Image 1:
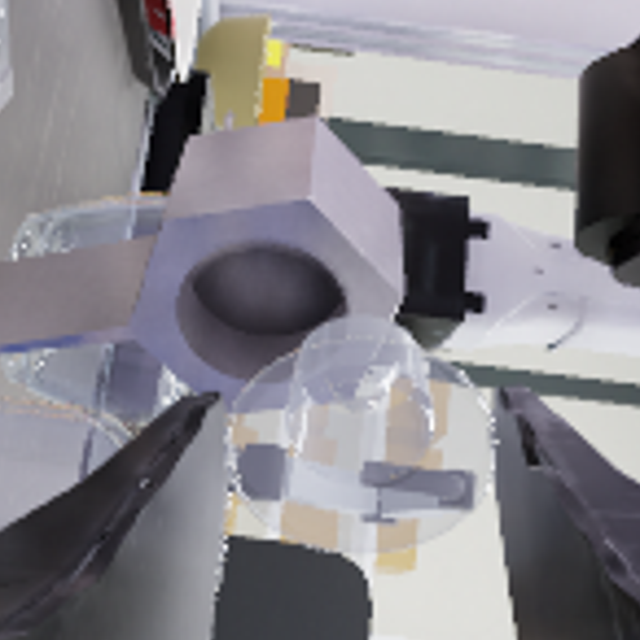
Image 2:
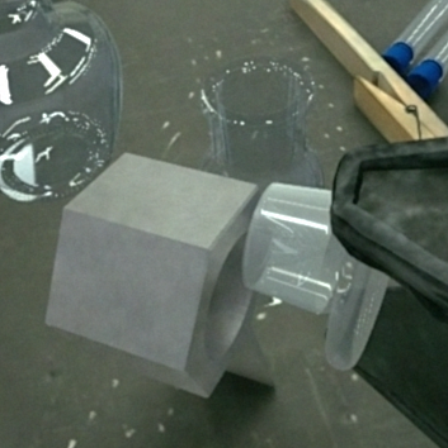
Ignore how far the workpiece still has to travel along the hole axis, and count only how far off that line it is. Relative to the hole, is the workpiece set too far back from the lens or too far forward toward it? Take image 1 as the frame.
Too far back from the lens, 4.9 mm.

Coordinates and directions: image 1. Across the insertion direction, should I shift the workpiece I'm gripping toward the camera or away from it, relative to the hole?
I should shift it toward the camera.

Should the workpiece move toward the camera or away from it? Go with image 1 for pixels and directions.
toward

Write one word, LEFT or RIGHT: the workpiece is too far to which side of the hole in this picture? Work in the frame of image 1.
RIGHT

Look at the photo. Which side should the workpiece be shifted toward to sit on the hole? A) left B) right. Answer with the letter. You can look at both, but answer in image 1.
A

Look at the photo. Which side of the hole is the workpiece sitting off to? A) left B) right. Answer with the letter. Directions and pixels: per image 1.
B
